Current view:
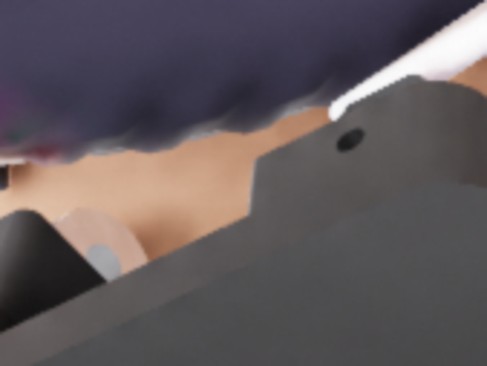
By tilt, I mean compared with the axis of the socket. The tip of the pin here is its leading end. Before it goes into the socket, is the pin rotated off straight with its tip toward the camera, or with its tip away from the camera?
It's rotated with its tip toward the camera.
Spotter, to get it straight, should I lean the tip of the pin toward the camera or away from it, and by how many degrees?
Away from the camera, 4°
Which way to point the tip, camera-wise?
Away from the camera.
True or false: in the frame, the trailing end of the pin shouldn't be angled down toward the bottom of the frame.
False
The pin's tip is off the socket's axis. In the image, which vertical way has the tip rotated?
Down
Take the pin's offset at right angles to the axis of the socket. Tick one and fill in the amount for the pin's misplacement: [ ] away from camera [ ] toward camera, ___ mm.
Toward camera, 3.0 mm
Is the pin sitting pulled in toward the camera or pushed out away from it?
Pulled in toward the camera, 3.0 mm.
